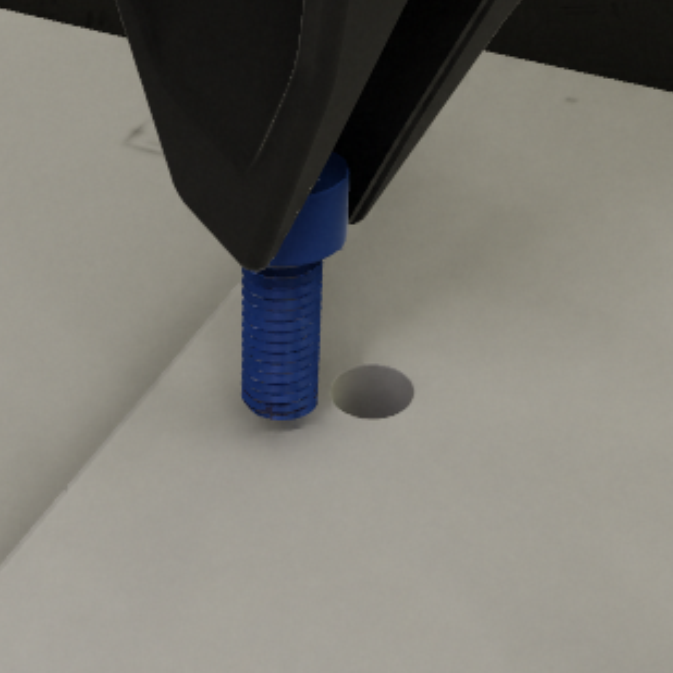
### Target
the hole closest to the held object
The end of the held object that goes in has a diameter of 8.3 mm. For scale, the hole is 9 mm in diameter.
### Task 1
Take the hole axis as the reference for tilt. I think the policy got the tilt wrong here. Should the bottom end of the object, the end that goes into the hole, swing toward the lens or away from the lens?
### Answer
away
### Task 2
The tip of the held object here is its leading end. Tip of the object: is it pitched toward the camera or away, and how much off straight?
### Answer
Toward, 5°
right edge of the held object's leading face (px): (318, 399)
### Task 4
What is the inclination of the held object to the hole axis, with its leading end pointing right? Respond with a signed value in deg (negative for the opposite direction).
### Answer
-2
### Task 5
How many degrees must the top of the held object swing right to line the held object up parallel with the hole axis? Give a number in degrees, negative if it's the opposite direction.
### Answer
-2
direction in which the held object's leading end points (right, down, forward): [-0.03, 0.82, 0.57]
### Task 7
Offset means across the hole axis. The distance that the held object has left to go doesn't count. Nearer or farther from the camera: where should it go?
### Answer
farther
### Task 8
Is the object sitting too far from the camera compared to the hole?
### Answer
No
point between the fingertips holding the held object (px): (262, 207)
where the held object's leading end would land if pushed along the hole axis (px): (280, 413)
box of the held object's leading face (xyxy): [241, 377, 317, 421]
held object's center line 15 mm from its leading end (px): (280, 279)
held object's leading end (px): (279, 398)
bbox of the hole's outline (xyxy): [331, 364, 412, 417]
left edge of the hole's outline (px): (330, 391)
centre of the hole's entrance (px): (372, 390)
